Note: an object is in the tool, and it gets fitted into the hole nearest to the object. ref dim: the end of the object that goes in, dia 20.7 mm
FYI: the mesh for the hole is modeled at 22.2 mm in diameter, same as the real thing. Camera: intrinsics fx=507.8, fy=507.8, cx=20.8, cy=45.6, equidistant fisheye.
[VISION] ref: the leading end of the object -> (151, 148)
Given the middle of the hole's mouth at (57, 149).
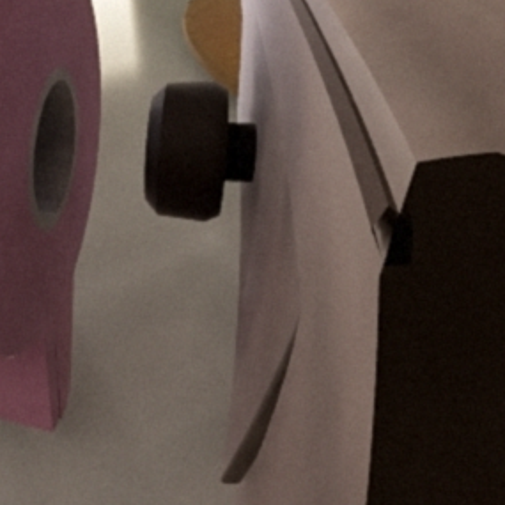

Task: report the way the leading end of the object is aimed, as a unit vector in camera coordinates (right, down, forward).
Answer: [-0.93, -0.02, 0.36]
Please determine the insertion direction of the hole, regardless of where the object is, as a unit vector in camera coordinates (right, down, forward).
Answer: [-0.93, -0.03, 0.36]
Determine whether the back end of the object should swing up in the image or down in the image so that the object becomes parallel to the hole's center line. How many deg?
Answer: down, 1°
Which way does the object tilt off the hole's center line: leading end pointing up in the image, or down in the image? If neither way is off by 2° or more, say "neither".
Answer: neither
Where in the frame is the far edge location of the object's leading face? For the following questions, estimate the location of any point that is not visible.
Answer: (156, 148)
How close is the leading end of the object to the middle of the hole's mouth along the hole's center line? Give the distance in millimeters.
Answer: 15.0 mm
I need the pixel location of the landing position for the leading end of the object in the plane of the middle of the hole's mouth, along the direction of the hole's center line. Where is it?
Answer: (55, 140)
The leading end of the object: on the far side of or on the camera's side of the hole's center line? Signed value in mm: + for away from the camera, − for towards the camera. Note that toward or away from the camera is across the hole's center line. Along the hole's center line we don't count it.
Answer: -1.5
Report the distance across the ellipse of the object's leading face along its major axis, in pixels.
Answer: 125 px
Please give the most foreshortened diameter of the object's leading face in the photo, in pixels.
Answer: 13 px
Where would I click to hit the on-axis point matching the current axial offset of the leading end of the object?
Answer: (151, 157)
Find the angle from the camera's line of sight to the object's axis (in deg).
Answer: 84°
